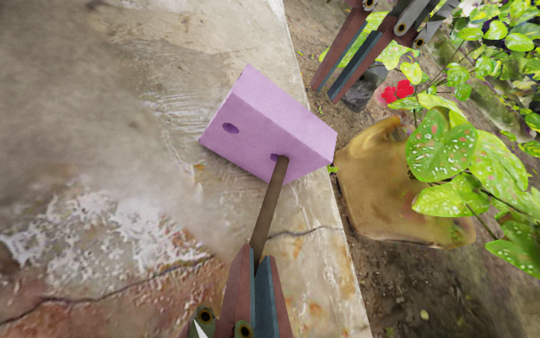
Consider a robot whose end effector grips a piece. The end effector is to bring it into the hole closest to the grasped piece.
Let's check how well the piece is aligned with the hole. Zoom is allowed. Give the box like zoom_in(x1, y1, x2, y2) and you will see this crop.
zoom_in(230, 110, 330, 210)
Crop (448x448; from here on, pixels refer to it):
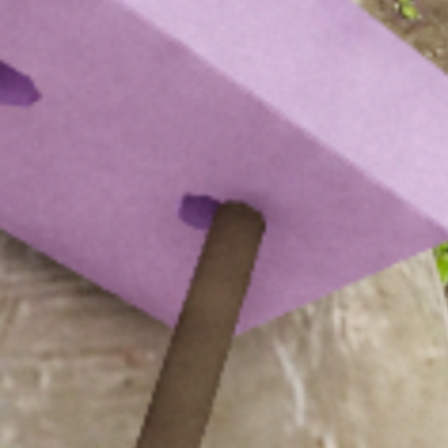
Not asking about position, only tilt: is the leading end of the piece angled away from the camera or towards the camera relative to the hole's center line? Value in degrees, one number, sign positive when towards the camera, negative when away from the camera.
-7
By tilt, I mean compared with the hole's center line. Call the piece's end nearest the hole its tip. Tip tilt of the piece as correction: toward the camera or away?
As correction, the tip should be tilted 7° toward the camera.
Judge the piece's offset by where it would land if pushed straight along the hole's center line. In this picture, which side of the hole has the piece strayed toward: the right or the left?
It has strayed toward the right.
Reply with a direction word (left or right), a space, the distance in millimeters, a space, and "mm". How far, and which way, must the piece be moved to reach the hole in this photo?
left 7.4 mm
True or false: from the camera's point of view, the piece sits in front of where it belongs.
True
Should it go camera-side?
No.
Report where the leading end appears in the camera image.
(240, 216)
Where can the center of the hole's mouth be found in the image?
(208, 215)
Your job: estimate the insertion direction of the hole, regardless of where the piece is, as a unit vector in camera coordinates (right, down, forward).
[0.28, -0.81, 0.51]
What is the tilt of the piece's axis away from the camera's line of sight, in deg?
48
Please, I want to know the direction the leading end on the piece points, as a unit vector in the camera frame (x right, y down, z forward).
[0.26, -0.74, 0.62]
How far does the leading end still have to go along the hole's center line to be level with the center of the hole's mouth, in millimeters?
1.3 mm
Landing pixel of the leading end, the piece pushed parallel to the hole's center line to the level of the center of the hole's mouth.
(242, 212)
